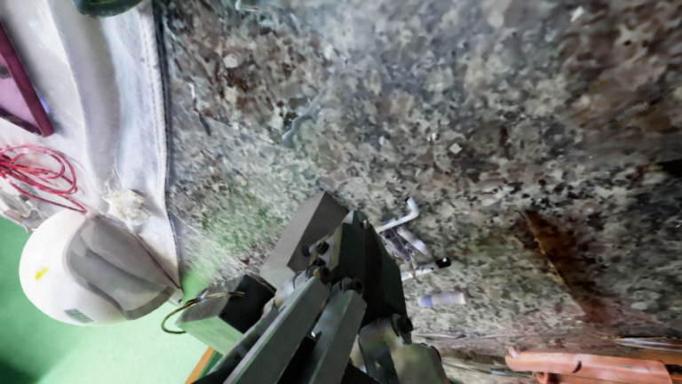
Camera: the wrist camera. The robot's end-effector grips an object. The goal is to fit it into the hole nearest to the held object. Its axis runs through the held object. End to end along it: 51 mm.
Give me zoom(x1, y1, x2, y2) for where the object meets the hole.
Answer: zoom(260, 200, 360, 300)
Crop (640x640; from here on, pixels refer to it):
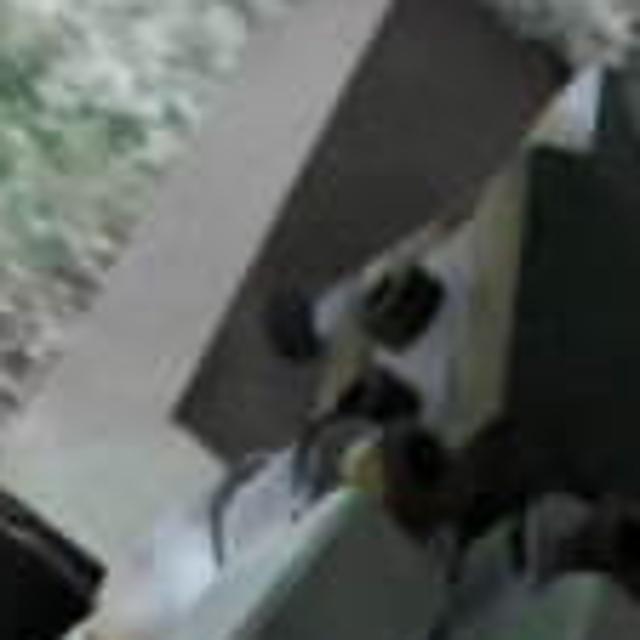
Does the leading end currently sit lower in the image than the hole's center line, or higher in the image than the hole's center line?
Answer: Lower
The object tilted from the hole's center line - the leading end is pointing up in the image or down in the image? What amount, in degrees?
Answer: Can't tell exactly from this view: probably between 15° up and 14° down. I'd look again from closer, or from another side.
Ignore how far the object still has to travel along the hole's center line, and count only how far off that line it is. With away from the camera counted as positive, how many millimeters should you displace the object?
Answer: -2 mm
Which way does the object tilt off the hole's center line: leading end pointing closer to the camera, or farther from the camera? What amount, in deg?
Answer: Can't tell exactly from this view: probably between 14° closer and 15° farther. I'd look again from closer, or from another side.
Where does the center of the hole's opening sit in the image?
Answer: [296, 325]
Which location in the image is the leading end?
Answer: [338, 325]
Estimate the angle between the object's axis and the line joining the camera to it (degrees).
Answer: 42
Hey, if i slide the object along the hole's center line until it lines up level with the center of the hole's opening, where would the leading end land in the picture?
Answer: [316, 333]
